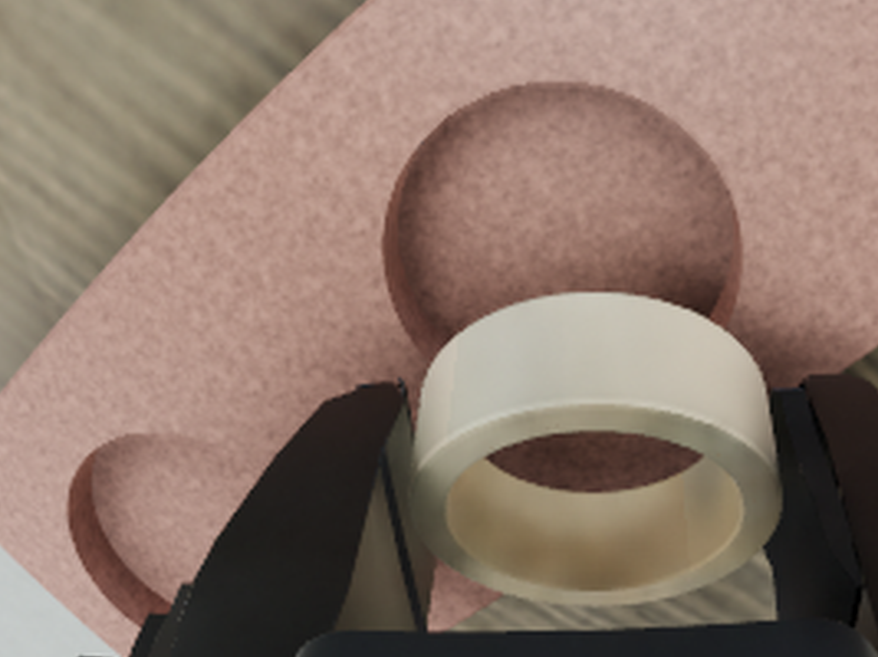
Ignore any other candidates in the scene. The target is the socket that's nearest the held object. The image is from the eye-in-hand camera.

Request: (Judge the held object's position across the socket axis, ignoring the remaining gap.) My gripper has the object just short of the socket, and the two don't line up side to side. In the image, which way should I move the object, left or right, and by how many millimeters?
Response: Left, 5.3 mm
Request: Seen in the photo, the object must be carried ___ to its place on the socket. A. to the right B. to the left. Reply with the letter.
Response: B
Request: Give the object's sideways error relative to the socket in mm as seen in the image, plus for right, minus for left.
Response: +5.3 mm
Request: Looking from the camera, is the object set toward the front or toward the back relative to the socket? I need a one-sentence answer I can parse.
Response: It is set toward the back.
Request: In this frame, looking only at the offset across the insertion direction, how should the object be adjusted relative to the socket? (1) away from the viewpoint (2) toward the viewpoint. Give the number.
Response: 2
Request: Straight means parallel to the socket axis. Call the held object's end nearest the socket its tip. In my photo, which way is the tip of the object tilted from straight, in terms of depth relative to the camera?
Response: Toward the camera
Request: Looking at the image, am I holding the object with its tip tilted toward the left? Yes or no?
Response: Yes
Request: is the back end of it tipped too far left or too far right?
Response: right
